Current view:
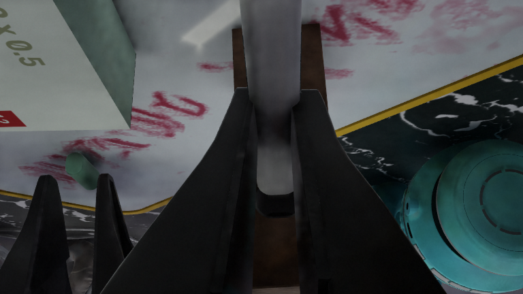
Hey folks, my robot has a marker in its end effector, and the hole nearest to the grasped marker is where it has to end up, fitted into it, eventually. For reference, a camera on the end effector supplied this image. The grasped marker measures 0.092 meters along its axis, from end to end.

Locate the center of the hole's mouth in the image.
[279, 199]
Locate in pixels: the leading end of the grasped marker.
[277, 182]
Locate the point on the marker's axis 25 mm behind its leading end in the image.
[276, 140]
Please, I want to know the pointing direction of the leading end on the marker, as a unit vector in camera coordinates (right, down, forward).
[0.04, 0.54, 0.84]
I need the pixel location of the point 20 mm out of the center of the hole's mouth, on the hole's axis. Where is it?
[278, 180]
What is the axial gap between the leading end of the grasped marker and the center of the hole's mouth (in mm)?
1
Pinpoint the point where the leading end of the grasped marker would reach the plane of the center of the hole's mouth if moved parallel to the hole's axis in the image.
[277, 184]
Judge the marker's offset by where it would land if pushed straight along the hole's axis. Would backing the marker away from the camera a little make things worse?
Yes
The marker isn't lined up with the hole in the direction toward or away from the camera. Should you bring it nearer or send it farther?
Nearer
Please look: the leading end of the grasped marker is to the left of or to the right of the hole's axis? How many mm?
0 mm
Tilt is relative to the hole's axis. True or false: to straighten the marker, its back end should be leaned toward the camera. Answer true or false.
true
